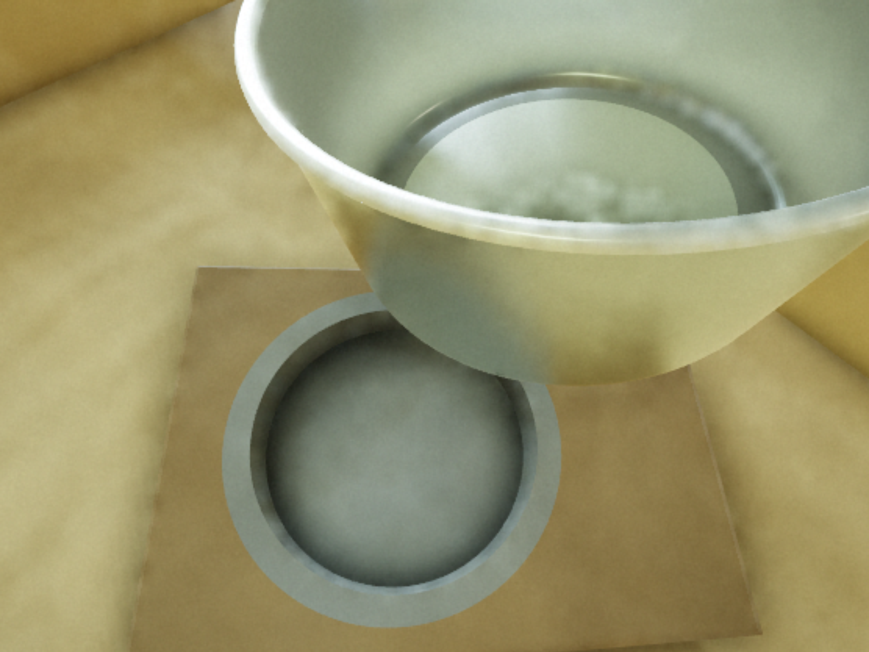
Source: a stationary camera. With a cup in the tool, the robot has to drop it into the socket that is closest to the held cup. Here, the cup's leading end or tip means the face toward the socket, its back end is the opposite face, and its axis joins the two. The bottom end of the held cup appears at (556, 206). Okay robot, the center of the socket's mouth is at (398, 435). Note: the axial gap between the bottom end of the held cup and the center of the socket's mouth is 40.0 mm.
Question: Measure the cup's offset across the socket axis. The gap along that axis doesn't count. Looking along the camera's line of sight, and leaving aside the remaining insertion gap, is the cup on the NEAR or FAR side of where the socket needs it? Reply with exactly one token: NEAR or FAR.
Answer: FAR

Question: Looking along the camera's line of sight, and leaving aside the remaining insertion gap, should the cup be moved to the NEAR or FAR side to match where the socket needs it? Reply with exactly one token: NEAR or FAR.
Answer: NEAR

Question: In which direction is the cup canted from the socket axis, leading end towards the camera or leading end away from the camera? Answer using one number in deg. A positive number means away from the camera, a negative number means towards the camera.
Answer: -1

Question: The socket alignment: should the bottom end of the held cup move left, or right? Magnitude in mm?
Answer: left, 11.5 mm
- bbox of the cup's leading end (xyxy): [361, 83, 784, 391]
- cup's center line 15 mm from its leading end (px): (576, 88)
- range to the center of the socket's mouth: 8.4 cm
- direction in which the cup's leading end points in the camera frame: [0.12, 0.42, 0.90]
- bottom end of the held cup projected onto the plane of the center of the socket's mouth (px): (491, 336)
